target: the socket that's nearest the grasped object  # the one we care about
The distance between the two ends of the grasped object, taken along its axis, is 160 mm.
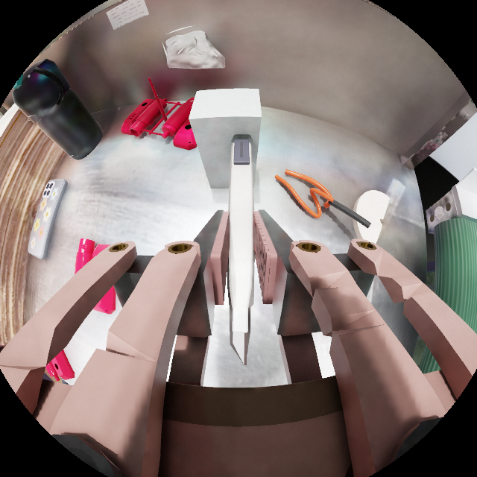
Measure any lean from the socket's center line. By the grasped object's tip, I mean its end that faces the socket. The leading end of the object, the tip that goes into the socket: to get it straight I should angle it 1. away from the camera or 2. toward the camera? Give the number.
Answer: 2
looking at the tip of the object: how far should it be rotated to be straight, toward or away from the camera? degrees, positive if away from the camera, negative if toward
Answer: -8°
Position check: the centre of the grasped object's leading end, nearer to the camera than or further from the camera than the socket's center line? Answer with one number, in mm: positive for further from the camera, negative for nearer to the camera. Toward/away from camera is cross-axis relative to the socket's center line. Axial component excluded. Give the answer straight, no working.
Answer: 0.3
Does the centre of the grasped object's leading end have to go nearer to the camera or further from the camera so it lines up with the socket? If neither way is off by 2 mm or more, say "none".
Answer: none
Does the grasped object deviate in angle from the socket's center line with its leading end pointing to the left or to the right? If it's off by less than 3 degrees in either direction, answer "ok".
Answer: ok
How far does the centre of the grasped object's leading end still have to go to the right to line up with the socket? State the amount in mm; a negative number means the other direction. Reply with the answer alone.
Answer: 0.6
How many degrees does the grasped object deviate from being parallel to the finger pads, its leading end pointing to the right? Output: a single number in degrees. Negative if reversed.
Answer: 1
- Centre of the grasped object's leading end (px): (241, 143)
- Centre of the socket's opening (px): (242, 138)
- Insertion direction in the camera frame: [0.01, -0.97, 0.23]
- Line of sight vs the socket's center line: 46 degrees
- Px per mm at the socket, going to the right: 1.2
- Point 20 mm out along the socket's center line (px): (241, 156)
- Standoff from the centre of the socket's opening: 4.8 mm
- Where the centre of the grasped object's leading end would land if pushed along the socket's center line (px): (241, 139)
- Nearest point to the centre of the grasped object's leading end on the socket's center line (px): (242, 142)
